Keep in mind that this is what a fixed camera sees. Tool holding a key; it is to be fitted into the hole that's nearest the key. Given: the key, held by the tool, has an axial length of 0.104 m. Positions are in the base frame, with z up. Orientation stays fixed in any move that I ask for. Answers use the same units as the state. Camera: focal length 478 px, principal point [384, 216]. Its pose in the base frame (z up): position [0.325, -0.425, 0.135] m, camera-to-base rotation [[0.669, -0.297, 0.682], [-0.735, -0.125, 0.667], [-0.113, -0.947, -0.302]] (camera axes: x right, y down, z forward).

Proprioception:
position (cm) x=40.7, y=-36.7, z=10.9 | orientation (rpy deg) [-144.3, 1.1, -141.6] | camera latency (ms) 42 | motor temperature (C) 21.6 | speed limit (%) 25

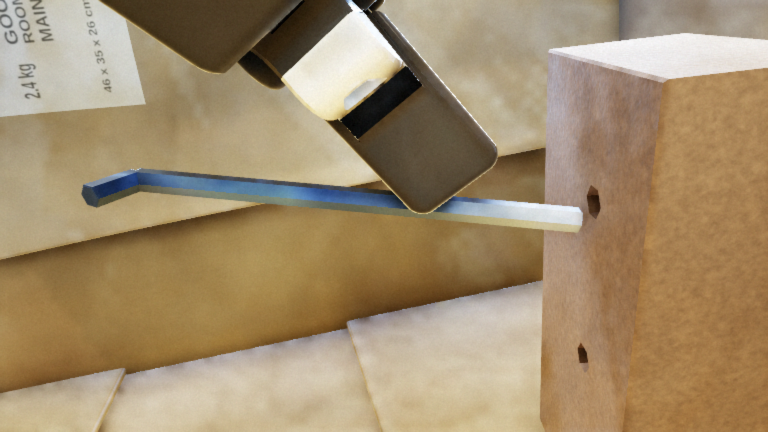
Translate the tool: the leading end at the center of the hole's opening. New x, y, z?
x=40.7, y=-37.0, z=11.3
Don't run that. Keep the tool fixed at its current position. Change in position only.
x=0.0, y=0.0, z=0.0
